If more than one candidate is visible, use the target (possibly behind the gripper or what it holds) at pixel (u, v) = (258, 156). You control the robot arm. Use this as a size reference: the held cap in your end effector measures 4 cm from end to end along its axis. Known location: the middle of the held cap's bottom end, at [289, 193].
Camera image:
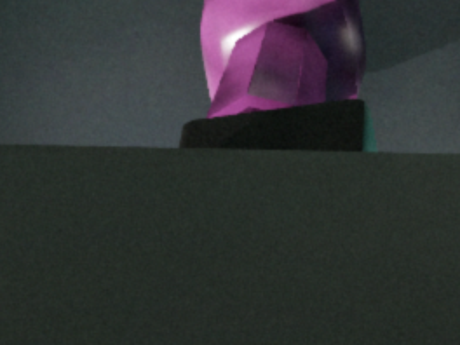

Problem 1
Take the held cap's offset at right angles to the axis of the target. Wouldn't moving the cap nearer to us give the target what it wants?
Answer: No
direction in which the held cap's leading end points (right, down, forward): [0.05, -0.30, 0.95]
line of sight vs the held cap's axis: 32 degrees
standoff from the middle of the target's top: 16 mm
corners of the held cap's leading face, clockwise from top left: [178, 121], [368, 96], [396, 262], [214, 284]
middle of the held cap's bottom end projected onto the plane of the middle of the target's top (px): [295, 142]

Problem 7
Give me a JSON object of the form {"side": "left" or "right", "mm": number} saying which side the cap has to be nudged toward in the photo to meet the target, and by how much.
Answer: {"side": "left", "mm": 4}

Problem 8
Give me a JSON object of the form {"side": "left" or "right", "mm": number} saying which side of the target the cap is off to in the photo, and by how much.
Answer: {"side": "right", "mm": 4}

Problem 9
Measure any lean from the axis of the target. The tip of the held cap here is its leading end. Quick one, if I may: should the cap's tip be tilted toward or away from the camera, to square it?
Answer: Away

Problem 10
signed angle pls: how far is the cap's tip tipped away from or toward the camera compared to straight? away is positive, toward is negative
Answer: -9°
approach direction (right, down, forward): [0.04, -0.13, 0.99]

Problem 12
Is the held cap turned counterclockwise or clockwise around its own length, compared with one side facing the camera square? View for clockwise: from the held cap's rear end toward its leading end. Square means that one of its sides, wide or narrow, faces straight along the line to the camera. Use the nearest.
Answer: counterclockwise
